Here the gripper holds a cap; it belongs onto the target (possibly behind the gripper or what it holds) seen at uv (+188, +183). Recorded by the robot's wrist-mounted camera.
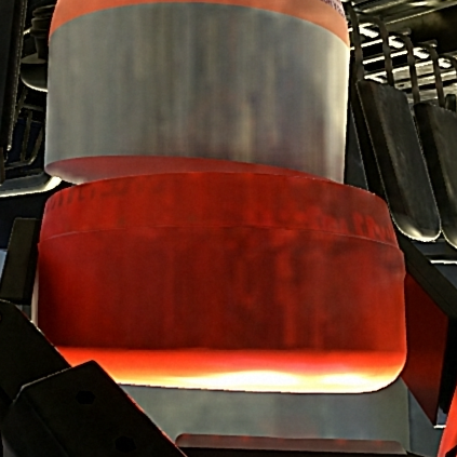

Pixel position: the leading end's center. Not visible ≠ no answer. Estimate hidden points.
[210, 210]
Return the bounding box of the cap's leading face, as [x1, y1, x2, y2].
[45, 170, 387, 235]
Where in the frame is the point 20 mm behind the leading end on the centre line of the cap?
[212, 306]
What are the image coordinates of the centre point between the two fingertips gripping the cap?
[196, 247]
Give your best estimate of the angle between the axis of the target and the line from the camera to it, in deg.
82°
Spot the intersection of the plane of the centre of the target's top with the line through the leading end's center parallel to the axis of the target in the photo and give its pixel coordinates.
[211, 182]
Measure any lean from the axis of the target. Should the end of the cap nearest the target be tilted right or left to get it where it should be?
right
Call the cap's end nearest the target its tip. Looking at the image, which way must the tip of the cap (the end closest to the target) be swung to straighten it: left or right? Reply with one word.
right
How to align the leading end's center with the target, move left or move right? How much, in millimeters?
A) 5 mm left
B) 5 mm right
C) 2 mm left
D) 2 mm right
A
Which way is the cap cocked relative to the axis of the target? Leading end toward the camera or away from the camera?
Away
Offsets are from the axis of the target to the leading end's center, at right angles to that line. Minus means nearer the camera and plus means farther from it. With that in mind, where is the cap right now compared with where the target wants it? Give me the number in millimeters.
-5 mm
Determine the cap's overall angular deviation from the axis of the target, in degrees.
6°
